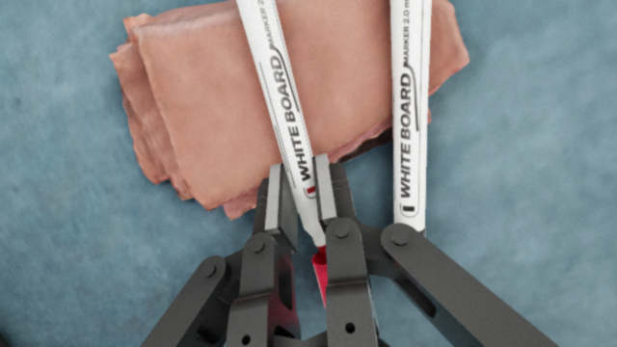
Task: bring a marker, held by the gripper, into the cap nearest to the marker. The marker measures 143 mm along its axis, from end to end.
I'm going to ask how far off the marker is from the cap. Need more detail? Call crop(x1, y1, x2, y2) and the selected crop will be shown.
crop(290, 170, 390, 270)
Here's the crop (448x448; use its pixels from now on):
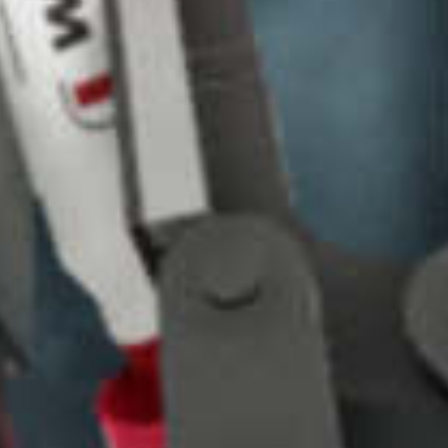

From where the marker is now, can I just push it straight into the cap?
Yes. It's lined up and straight, so push it straight in.
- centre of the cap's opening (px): (156, 389)
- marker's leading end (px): (148, 371)
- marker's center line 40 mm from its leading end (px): (64, 58)
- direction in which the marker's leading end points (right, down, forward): [0.24, 0.93, 0.28]
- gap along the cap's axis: 1.4 mm
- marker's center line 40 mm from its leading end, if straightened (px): (58, 58)
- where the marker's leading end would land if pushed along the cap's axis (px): (151, 381)
